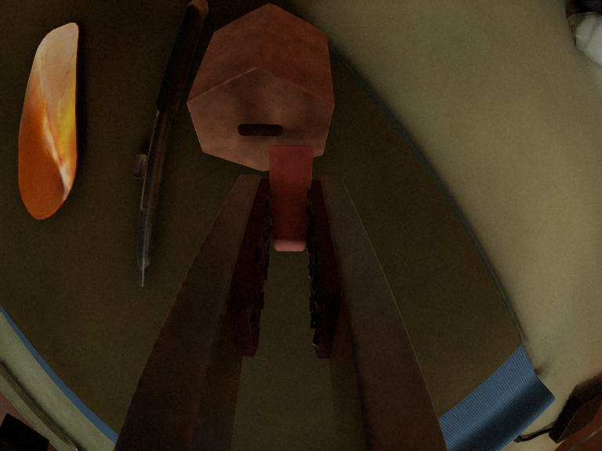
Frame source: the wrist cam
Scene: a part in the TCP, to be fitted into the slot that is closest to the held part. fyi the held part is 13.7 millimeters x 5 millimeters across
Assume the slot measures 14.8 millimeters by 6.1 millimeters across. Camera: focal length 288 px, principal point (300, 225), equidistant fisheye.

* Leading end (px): (291, 148)
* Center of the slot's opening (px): (260, 130)
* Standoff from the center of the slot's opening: 7.8 mm
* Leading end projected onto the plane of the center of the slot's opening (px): (291, 130)
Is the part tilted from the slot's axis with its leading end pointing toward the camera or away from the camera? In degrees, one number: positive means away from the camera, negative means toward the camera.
9
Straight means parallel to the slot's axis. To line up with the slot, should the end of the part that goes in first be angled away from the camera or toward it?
toward
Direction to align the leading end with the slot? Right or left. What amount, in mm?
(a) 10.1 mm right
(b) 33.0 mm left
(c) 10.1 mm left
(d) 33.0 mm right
c
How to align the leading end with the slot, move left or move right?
Left
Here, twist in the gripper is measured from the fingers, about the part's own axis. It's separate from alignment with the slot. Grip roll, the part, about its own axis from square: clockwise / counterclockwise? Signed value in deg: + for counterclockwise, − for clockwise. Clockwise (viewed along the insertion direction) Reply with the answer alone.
0
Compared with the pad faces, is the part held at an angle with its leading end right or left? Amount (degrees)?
1 deg left
